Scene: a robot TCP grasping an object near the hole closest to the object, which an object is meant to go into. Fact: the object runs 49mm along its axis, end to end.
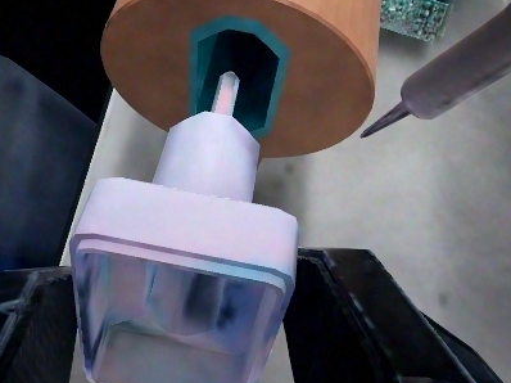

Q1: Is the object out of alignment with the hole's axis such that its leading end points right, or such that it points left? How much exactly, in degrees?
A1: Left, 1 degree
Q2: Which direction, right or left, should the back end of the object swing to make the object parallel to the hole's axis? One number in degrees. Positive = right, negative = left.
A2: -1
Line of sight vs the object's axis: 44 degrees
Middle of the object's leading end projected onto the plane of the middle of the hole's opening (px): (230, 88)
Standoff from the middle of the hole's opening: 6 mm
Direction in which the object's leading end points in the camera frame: [0.13, -0.65, 0.75]
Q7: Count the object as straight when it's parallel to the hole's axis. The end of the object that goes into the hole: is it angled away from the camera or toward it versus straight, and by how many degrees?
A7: Away from the camera, 13°
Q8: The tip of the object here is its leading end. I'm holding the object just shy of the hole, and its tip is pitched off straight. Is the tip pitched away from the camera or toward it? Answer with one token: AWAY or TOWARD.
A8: AWAY
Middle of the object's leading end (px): (224, 110)
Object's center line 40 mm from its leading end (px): (183, 288)
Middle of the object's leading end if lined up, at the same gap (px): (228, 110)
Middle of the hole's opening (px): (233, 88)
